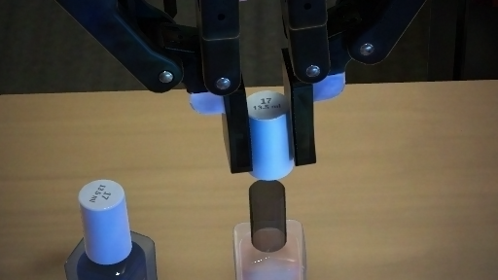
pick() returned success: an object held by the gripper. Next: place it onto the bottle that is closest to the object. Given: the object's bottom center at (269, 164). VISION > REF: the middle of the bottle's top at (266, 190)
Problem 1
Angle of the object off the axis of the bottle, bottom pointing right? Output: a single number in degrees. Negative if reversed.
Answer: 0.4

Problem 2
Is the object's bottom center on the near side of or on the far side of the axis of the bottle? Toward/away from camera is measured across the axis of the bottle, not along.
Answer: far side

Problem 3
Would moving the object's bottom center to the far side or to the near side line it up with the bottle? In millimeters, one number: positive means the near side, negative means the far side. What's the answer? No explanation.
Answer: 4.0

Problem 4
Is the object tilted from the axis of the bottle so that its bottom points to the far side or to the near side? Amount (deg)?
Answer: near side, 1.2°

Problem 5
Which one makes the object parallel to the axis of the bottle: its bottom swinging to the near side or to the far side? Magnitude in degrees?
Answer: far side, 1.2°
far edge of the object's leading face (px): (268, 148)
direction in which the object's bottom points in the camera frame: [0.05, 0.76, 0.65]
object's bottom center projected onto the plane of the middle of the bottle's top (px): (270, 183)
